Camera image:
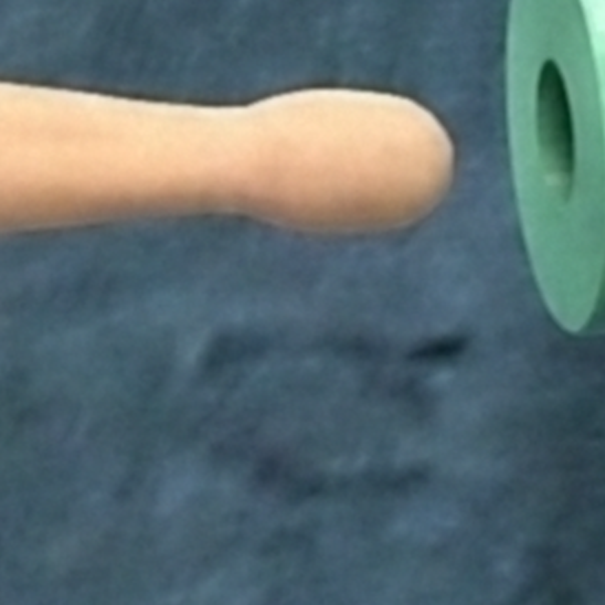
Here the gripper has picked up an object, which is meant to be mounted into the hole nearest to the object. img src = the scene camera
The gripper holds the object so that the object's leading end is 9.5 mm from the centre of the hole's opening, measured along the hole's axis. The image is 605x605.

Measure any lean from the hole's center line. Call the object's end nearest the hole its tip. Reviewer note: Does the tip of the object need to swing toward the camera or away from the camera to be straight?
The tip needs to swing 15° away from the camera.
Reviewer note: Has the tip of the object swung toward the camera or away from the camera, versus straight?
The tip has swung 15° toward the camera.
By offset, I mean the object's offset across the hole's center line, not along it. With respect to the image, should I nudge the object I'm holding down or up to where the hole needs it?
up
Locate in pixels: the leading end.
(451, 163)
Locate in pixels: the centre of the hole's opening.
(555, 134)
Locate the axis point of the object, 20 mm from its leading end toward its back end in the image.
(235, 160)
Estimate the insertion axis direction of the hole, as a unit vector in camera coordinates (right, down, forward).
[0.99, -0.08, 0.14]
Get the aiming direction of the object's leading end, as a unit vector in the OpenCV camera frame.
[0.99, 0.01, -0.12]
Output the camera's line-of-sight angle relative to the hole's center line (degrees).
76
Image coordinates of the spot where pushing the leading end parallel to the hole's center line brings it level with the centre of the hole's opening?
(551, 154)
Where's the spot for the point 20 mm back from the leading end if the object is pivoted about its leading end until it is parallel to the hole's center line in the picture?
(238, 181)
